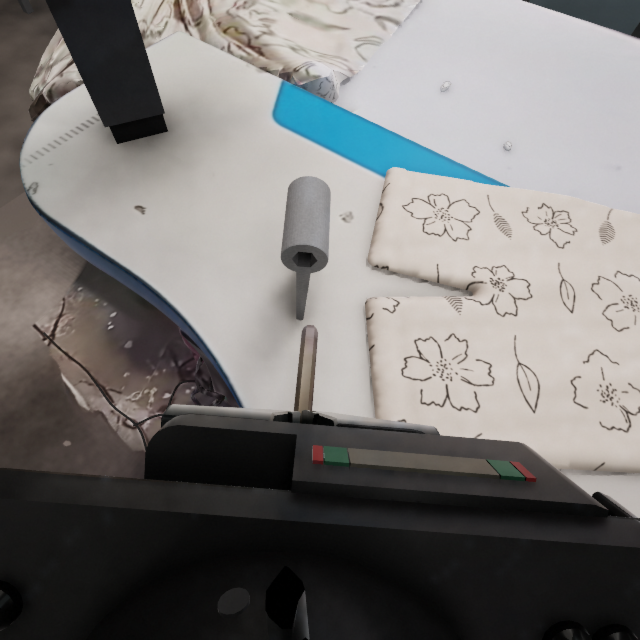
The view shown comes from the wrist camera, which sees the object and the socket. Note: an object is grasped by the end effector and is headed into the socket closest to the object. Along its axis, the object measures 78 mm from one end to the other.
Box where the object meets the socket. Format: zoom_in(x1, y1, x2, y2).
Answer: zoom_in(220, 230, 410, 420)
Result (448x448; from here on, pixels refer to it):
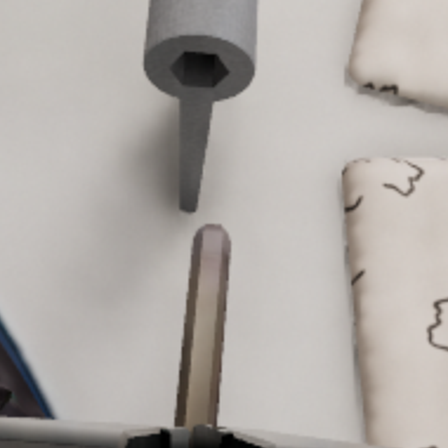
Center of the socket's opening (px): (199, 70)
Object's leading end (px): (213, 230)
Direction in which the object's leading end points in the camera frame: [0.07, -0.87, 0.49]
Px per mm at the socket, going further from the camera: 3.2
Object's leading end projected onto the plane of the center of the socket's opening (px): (221, 79)
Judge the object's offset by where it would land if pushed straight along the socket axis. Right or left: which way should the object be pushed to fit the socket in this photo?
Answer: It should be pushed to the left.
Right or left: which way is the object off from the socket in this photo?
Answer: It's off to the right.
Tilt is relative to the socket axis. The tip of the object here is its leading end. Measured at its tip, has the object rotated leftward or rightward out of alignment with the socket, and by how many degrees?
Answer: Rightward, 2°
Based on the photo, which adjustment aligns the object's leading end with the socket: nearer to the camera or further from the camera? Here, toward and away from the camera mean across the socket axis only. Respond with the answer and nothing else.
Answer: Nearer
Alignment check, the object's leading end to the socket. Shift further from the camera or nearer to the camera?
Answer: Nearer
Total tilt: 2°
